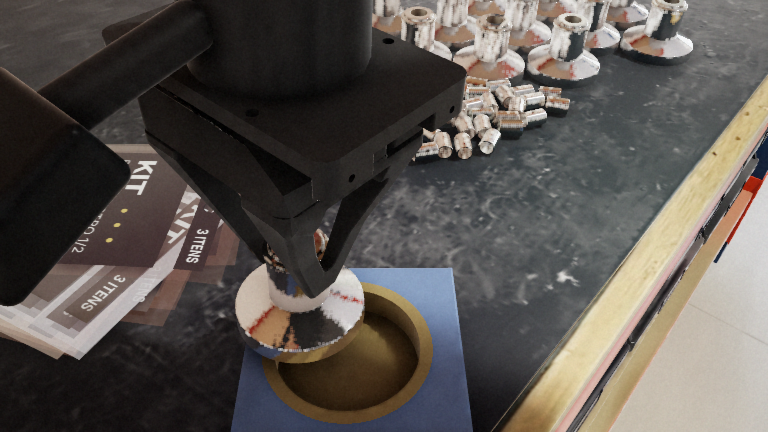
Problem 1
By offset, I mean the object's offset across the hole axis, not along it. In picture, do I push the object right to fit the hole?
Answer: Yes
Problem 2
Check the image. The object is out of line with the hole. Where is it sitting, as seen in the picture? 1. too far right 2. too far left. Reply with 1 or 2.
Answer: 2
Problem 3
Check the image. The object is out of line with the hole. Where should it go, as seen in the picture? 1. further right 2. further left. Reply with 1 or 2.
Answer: 1
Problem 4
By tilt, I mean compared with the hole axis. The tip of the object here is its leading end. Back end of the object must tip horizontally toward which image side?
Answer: Left
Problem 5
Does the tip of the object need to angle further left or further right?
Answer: Further right
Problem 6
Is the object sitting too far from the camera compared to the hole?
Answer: Yes
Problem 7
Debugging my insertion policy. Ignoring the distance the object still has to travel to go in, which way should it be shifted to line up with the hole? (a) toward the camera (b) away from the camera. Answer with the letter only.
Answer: a
